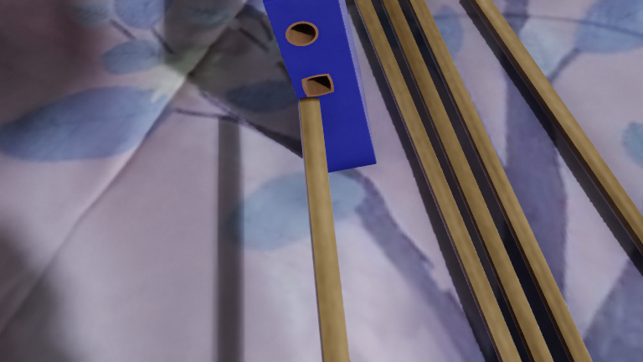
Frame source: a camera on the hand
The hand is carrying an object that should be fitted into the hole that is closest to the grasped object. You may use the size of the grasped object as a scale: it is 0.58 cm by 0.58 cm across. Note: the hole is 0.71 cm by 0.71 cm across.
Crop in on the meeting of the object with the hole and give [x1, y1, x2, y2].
[230, 40, 370, 180]
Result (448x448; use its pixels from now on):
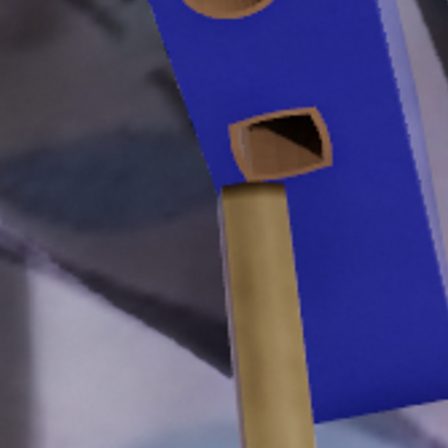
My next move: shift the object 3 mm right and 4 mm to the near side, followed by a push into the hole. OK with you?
Not yet. That move goes the wrong way. Twist the object 13° counterclockwise, as seen from its tail end. Move the object 3 mm right and 4 mm to the far side. Then slide it straight in.
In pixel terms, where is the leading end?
(251, 198)
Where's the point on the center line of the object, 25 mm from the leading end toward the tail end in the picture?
(276, 436)
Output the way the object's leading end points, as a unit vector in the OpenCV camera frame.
[-0.09, -0.81, 0.58]
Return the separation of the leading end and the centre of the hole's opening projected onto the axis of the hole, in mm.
9 mm
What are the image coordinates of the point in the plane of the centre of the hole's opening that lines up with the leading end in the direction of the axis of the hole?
(243, 121)
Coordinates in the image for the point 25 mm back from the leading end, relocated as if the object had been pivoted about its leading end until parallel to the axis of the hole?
(278, 440)
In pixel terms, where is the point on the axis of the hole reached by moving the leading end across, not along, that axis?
(290, 222)
